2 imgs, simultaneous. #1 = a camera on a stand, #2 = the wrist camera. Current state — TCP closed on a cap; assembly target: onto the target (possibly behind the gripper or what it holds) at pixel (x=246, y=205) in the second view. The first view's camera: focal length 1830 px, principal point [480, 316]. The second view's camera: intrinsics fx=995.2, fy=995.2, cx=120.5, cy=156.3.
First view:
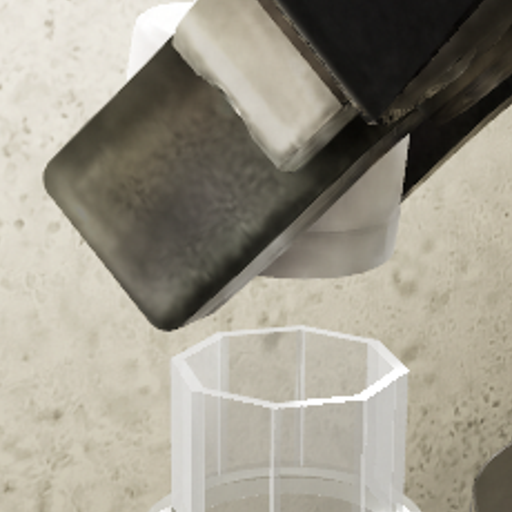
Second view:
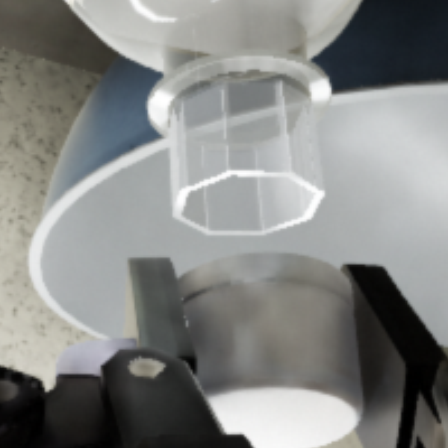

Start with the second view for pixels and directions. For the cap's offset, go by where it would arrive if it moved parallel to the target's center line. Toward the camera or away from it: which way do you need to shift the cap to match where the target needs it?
Toward
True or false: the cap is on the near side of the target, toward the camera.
False
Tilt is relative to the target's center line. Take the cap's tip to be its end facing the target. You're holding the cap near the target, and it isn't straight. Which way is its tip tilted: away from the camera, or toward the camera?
away
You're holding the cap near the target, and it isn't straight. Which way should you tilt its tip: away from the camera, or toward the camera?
toward
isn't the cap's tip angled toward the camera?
no
